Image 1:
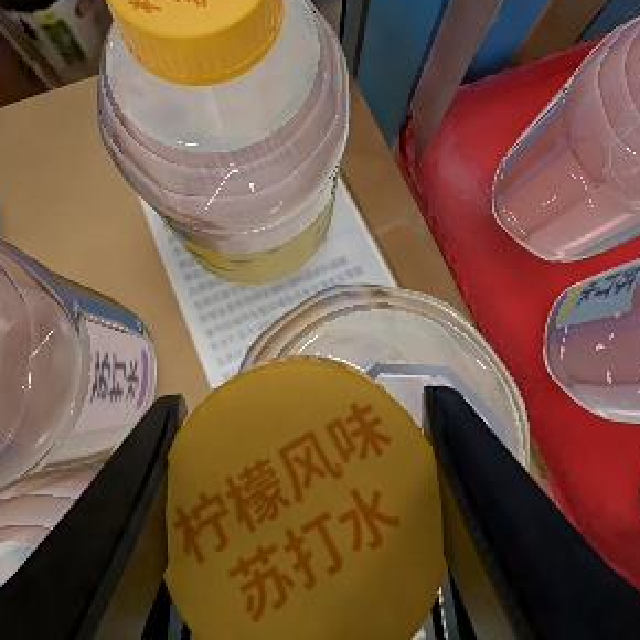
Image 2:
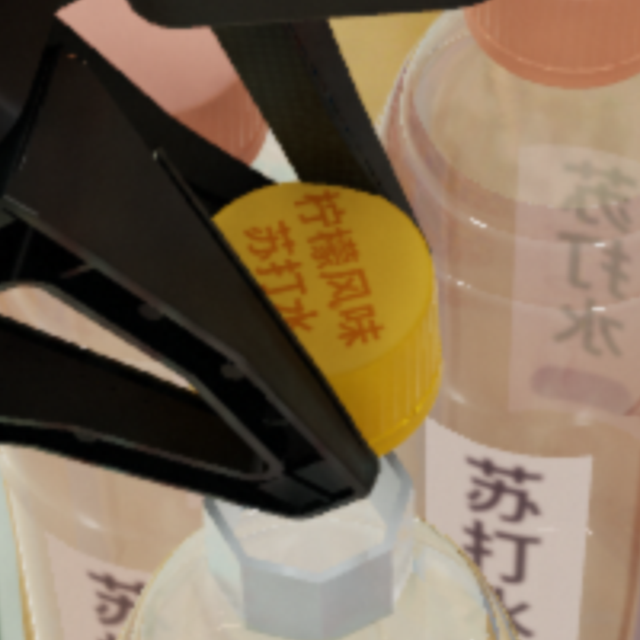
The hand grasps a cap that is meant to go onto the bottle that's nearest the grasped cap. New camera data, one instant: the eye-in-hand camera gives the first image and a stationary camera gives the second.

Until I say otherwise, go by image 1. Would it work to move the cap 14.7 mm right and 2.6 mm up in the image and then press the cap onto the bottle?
Yes. It's already straight, so go ahead.
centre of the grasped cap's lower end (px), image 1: (302, 487)
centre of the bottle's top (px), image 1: (414, 461)
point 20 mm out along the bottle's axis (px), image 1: (441, 478)
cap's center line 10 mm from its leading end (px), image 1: (301, 501)
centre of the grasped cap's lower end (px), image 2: (315, 367)
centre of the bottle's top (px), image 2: (308, 492)
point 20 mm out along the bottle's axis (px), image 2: (303, 401)
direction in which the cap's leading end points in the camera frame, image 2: [-0.01, 0.53, 0.85]
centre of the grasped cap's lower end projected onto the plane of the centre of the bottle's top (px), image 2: (316, 391)
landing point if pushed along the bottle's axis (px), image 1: (302, 482)
